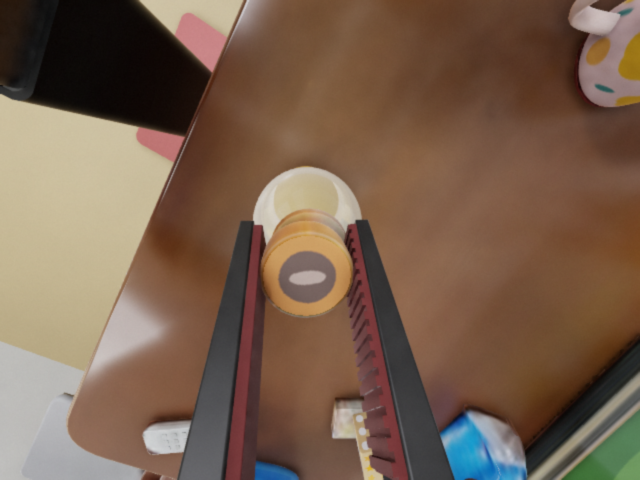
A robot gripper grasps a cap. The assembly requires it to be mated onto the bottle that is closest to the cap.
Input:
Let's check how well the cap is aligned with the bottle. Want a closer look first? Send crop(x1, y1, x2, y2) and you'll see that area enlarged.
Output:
crop(220, 200, 380, 360)
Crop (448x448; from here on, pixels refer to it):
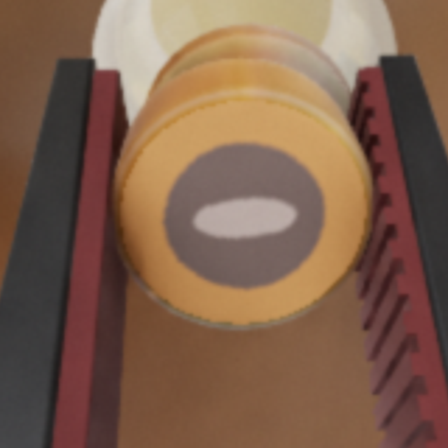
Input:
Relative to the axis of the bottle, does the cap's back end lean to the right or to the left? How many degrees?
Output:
right, 1.6°
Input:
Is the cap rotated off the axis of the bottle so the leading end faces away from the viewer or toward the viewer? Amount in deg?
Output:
toward, 1.0°
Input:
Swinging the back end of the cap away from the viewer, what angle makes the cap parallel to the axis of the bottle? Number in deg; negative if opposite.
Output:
-1.0
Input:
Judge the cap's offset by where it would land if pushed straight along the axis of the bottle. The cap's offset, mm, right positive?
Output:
-2 mm
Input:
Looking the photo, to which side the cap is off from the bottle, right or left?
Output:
Left
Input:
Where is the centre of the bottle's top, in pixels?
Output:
(251, 142)
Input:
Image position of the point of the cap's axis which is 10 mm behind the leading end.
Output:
(243, 204)
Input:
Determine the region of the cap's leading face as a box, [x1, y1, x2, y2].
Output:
[120, 58, 357, 277]
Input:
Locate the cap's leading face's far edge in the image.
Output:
(246, 278)
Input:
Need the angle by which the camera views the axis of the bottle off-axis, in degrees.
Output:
19.3°
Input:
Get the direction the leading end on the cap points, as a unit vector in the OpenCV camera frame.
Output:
[-0.09, -0.30, 0.95]
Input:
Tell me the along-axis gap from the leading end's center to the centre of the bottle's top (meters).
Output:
0.013 m
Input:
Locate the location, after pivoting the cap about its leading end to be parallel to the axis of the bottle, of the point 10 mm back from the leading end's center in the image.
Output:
(241, 203)
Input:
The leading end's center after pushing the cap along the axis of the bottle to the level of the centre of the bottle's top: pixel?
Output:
(239, 142)
